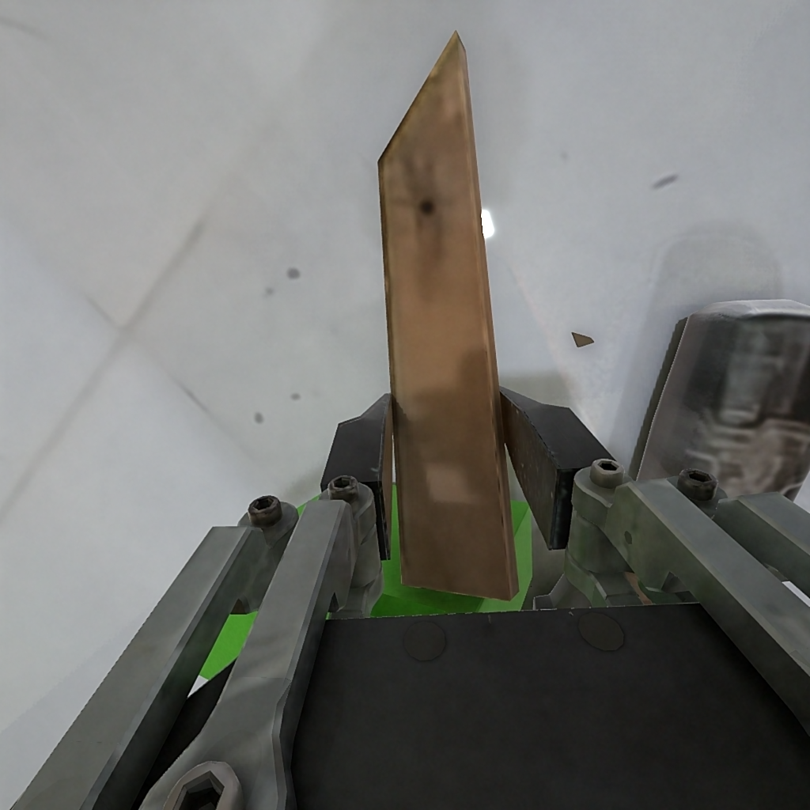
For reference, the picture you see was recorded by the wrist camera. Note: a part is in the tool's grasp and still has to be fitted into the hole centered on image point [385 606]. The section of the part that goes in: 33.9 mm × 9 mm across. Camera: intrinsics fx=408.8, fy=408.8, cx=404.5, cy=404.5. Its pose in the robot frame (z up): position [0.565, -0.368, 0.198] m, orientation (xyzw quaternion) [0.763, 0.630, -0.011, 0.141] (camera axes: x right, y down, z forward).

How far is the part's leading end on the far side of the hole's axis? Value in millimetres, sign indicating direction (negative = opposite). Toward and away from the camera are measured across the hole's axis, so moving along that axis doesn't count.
-2.3
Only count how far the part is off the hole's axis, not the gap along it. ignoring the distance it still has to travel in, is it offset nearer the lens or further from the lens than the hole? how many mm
nearer the lens, 2.3 mm
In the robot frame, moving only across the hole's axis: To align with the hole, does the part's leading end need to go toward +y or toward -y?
-y
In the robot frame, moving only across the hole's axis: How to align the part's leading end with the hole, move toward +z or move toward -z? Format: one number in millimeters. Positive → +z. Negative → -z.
2.3
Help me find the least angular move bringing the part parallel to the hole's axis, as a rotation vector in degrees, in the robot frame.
[3, 19, -3]
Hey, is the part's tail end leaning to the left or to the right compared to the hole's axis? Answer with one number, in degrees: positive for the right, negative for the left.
1
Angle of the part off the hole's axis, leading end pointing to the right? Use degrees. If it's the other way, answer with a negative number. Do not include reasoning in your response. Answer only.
-1
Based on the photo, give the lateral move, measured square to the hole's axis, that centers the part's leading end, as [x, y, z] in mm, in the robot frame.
[-2.9, -21.7, 2.3]
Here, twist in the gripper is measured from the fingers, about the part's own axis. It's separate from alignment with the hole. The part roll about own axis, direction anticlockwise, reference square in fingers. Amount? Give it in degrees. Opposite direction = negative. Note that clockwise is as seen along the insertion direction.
-29
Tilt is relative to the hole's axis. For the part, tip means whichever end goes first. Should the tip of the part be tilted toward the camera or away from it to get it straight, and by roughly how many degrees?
Away from the camera, 20°
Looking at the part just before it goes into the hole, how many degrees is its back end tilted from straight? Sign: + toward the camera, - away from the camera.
-20°
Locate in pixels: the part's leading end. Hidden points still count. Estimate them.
(458, 591)
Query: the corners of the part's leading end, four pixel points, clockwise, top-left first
(401, 589), (415, 581), (520, 592), (510, 602)
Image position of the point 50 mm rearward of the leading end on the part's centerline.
(445, 421)
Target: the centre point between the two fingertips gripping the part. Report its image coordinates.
(441, 397)
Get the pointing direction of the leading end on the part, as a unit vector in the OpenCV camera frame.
[0.06, 0.99, -0.15]
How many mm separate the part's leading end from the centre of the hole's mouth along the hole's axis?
5.0 mm
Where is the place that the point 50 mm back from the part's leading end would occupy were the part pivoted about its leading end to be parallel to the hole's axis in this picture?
(448, 425)
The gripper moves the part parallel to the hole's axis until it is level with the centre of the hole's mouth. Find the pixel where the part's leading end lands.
(459, 606)
